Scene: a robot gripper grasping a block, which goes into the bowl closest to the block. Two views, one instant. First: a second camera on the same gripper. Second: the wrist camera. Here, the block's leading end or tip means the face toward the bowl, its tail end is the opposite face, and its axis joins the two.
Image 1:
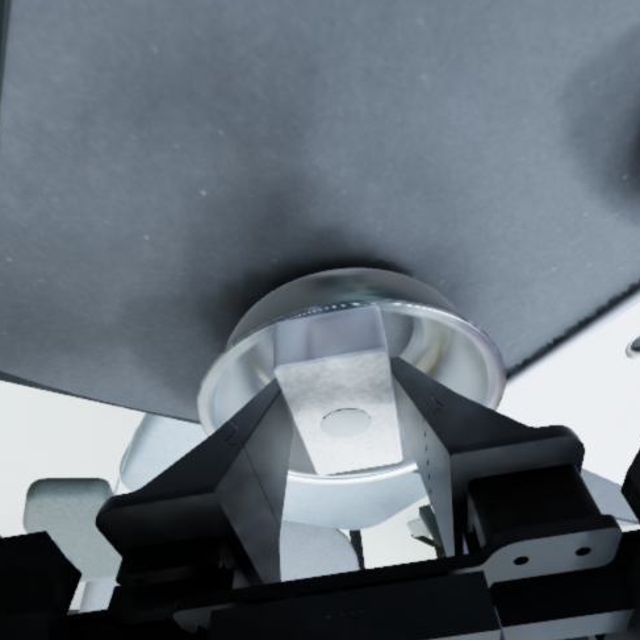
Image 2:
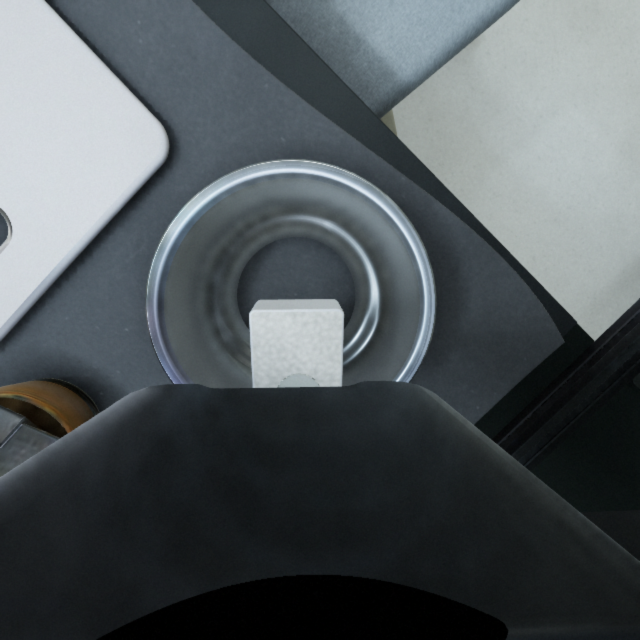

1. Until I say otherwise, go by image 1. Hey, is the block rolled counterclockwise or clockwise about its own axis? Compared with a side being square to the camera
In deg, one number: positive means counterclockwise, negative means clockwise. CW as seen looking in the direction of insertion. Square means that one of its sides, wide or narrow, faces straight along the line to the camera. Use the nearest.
+5
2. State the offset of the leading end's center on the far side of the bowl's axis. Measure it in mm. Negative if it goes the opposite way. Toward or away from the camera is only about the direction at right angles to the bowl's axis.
-26.4
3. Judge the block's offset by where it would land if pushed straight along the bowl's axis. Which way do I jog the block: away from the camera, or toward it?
away
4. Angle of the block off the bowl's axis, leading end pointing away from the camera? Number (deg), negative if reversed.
+1
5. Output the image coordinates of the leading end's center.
(342, 378)
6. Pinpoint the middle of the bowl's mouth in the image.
(353, 412)
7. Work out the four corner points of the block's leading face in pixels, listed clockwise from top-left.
(271, 321), (379, 302), (395, 421), (314, 434)
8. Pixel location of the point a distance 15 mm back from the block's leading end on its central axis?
(345, 409)
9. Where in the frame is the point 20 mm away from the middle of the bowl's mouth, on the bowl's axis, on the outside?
(358, 453)
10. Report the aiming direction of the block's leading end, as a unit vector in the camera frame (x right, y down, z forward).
[-0.10, -0.78, 0.62]
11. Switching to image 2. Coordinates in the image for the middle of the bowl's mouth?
(295, 317)
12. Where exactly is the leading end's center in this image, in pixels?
(298, 373)
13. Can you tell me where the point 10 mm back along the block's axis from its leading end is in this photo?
(297, 383)
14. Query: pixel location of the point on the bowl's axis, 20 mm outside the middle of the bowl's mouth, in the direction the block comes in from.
(295, 329)
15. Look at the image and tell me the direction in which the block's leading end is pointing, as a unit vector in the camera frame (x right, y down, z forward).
[-0.06, -0.26, 0.97]
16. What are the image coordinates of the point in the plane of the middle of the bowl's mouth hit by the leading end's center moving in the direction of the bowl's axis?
(298, 372)
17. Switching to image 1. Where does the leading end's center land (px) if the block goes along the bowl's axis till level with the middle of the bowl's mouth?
(341, 374)
